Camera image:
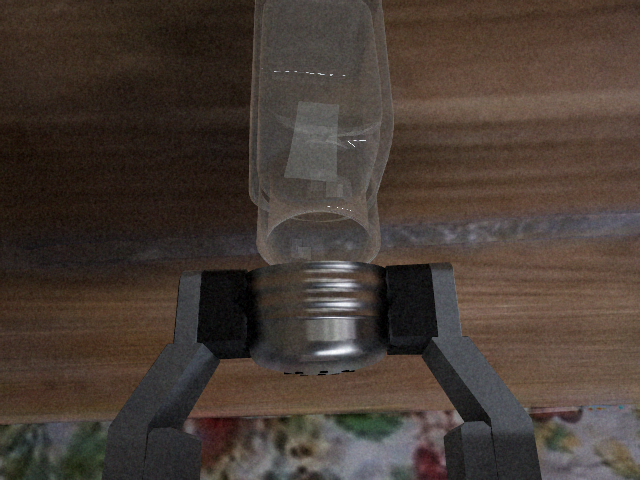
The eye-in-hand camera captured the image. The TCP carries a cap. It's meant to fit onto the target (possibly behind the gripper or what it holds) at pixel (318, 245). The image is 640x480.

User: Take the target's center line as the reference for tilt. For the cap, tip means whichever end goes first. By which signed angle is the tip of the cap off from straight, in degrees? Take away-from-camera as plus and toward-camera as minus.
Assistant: -23°
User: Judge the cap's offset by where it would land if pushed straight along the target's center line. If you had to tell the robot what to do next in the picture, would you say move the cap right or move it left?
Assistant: I'd say move it right.
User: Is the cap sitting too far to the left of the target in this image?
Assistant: Yes
